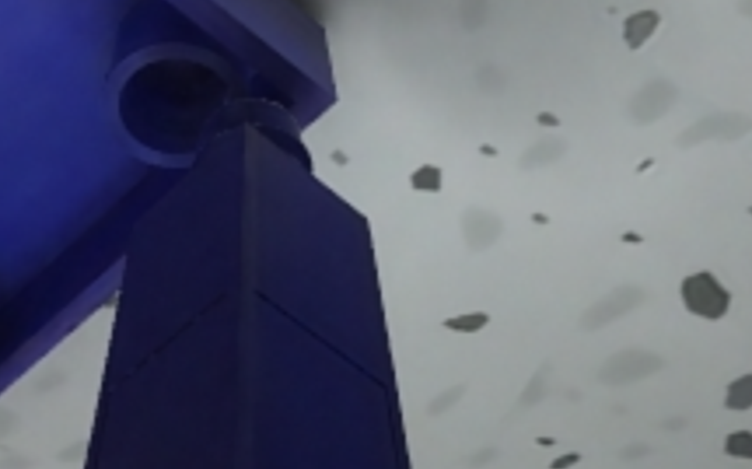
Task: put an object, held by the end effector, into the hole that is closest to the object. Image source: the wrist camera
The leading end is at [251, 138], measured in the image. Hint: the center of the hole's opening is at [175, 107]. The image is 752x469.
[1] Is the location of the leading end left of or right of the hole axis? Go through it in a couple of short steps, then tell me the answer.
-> Leading end at [251, 138], hole at [175, 107]
Gap along the axis ≈ 11.8 mm
Pushed straight in, it lands at [250, 105]
Its miss has a component of 74.6 px right
Scale that way ≈ 4.58 px/mm
Offset = 74.6 / 4.58 = 16.3 mm
Answer: Right
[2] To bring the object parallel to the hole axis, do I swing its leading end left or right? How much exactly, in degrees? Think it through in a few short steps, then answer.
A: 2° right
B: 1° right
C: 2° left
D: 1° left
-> Leading end at [251, 138]
50 mm back along its center line: [248, 327]
If it were straight, that would be at [257, 338]
The difference has a component of 9.7 px left
At about 6.51 px/mm, that's 9.7 / 6.51 = 1.5 mm
Its rear end leans asin(1.5 / 50) = 2° that way, so its leading end points right
Answer: C
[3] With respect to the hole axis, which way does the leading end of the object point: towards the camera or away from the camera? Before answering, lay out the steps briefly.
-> If it were straight, the object would be seen about 37° from end-on
It's seen about 34° from end-on
Its rear end leans 37 - 34 = 3° towards the camera, so its leading end points away from the camera
Answer: Away
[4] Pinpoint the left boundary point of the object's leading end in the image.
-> [201, 136]
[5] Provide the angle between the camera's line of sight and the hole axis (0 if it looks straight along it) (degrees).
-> 35°
